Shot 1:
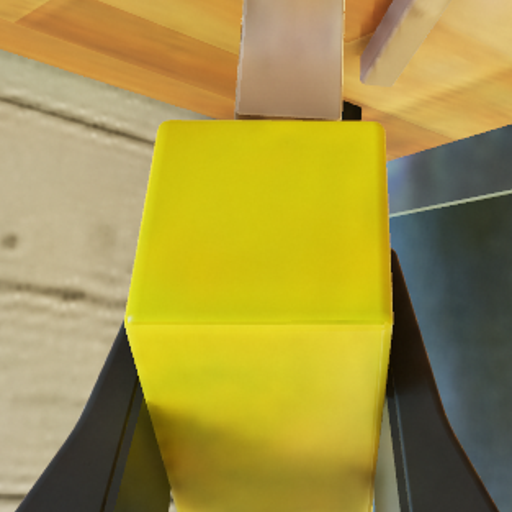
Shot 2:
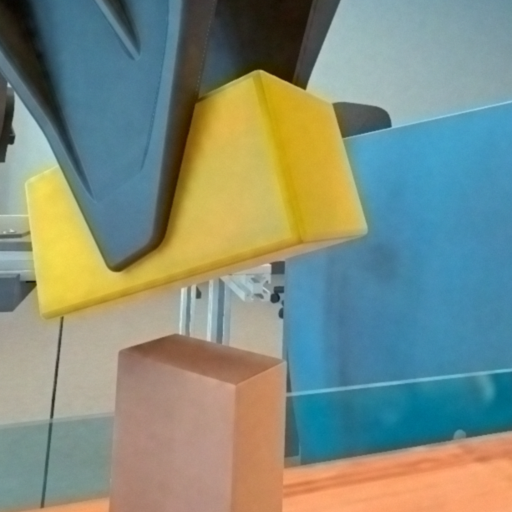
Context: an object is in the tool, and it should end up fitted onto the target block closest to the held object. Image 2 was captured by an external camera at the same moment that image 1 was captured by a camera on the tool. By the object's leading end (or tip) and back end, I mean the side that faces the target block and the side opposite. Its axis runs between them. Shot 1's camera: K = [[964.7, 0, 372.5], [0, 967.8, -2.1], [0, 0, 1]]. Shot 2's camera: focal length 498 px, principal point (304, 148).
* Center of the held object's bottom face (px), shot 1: (278, 245)
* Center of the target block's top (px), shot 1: (285, 152)
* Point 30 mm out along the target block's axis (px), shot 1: (274, 356)
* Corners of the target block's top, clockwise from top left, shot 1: (234, 115), (343, 120), (327, 183), (236, 179)
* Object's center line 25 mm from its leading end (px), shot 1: (269, 414)
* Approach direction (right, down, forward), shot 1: [0.01, -0.88, 0.47]
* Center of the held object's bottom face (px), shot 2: (206, 277)
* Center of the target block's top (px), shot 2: (203, 354)
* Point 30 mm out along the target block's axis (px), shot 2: (210, 196)
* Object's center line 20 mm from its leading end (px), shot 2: (186, 178)
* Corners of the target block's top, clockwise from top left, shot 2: (117, 349), (176, 331), (290, 358), (239, 384)
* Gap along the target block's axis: 14 mm
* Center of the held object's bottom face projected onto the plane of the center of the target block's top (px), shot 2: (202, 354)
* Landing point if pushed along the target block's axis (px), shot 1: (283, 152)

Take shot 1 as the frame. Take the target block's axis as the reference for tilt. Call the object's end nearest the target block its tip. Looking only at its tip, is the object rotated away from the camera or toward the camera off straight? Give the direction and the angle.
Away from the camera, 18.5°

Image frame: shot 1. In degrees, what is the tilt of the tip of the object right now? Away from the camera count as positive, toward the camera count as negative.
+18.5°

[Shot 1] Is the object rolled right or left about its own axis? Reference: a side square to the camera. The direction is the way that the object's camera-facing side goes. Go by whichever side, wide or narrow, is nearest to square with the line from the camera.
Left

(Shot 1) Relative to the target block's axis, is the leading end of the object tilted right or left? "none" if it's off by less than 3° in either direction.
none

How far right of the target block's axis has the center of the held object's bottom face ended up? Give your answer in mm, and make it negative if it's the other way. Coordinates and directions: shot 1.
0

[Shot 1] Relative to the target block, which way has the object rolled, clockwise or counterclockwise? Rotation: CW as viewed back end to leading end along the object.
Counterclockwise
